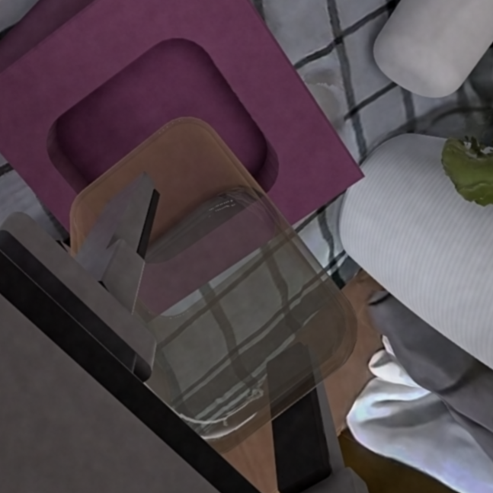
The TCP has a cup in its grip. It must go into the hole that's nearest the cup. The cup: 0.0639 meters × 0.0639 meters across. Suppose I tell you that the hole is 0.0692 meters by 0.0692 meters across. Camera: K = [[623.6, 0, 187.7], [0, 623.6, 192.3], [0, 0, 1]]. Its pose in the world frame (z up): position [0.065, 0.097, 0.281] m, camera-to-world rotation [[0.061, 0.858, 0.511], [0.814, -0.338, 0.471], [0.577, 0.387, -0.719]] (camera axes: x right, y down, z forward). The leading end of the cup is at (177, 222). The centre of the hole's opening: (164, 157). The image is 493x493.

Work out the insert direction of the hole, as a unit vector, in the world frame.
[0.21, 0.51, -0.84]

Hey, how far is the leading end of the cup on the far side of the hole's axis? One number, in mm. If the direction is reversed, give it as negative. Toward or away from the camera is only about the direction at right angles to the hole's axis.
24.6

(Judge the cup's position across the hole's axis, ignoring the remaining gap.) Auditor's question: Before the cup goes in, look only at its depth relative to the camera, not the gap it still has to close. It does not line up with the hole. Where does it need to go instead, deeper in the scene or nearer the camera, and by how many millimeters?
Nearer the camera, 24.6 mm

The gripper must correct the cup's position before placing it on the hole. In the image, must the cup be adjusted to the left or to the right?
To the left

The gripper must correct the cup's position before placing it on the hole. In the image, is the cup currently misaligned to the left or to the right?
To the right

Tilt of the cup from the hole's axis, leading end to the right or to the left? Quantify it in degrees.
5° left

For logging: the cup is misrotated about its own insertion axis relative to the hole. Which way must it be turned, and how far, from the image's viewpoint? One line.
clockwise 2 degrees

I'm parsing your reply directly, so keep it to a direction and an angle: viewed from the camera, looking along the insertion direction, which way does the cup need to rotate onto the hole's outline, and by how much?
clockwise 2°

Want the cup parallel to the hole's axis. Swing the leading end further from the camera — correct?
No

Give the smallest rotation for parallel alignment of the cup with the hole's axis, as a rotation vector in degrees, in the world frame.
[5, 3, 3]
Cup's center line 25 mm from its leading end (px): (186, 243)
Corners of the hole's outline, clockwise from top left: (30, 137), (185, 21), (293, 175), (145, 276)
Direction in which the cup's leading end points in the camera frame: [-0.13, -0.24, 0.96]
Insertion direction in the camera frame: [-0.06, -0.31, 0.95]

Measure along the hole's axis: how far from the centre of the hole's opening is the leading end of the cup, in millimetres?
Can't tell exactly from nearly end-on: roughly 0 to 10 mm. A look from the side would settle it.
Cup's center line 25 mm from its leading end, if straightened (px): (180, 248)
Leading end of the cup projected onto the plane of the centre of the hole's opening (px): (177, 218)
